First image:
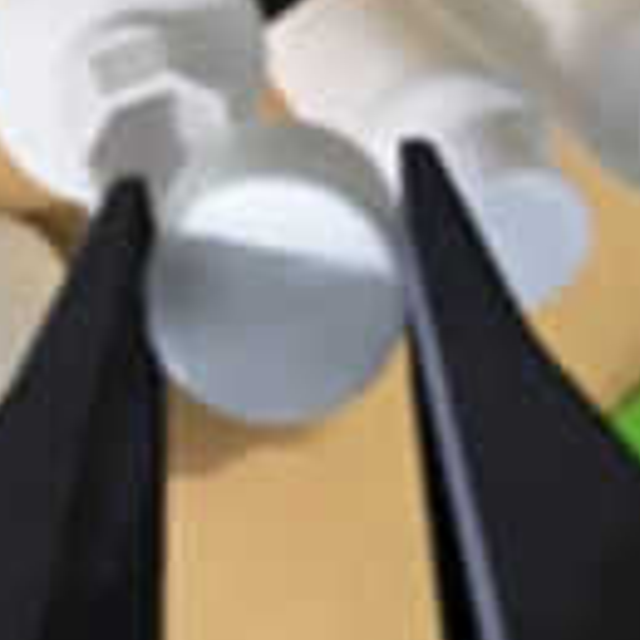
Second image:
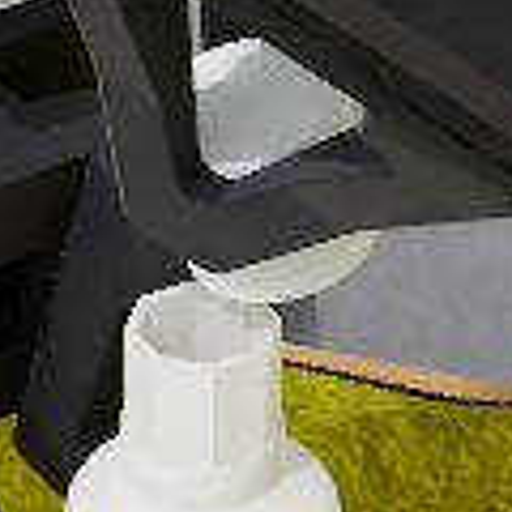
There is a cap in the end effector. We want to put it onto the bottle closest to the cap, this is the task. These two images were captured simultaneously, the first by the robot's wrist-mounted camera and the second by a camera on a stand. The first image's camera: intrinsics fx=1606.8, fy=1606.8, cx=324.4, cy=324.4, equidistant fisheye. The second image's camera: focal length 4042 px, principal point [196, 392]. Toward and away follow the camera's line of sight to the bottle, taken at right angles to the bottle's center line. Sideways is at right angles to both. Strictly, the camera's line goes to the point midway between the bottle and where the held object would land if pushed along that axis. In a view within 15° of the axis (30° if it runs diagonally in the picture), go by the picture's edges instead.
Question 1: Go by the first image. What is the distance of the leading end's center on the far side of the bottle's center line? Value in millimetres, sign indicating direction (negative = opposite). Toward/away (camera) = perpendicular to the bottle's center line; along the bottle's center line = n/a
9.0

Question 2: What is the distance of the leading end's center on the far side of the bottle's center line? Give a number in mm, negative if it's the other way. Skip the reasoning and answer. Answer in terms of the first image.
9.0

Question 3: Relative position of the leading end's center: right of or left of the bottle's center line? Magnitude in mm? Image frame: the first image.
8.0 mm right

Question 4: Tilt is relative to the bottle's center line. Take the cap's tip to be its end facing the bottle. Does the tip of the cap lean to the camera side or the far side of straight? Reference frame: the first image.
It leans to the far side, by 12°.

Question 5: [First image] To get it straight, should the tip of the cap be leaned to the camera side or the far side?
Lean it 12° to the camera side.

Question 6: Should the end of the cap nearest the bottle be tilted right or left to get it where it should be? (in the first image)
left

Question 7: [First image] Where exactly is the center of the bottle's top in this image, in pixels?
[164, 162]

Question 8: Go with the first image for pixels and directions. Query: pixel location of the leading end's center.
[282, 231]

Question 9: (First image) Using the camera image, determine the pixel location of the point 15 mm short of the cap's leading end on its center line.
[278, 279]

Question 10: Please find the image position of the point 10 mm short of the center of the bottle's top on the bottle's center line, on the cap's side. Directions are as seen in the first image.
[180, 198]

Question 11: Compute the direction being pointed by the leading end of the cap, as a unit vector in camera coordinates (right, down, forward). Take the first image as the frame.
[0.00, -0.37, 0.93]

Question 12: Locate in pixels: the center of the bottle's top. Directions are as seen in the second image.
[203, 324]

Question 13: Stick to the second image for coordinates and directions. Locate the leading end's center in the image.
[283, 235]

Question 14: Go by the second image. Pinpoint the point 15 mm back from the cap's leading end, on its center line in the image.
[257, 147]

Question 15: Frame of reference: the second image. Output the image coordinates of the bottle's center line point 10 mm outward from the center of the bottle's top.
[203, 258]

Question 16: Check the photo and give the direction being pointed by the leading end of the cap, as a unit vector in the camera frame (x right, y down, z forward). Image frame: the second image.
[0.23, 0.70, 0.68]

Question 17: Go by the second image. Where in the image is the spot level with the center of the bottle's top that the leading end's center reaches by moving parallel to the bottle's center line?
[283, 295]

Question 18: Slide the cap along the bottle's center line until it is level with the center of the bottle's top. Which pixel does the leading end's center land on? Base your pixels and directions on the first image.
[263, 197]

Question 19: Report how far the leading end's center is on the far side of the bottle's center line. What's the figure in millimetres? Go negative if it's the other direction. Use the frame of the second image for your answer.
6.6

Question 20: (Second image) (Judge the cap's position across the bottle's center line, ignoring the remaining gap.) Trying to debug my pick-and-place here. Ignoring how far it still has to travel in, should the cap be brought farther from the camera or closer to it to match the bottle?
Closer

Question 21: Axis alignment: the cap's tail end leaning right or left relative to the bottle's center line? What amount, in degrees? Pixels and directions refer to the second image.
13° left

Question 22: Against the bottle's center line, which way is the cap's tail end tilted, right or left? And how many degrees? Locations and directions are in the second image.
13° left
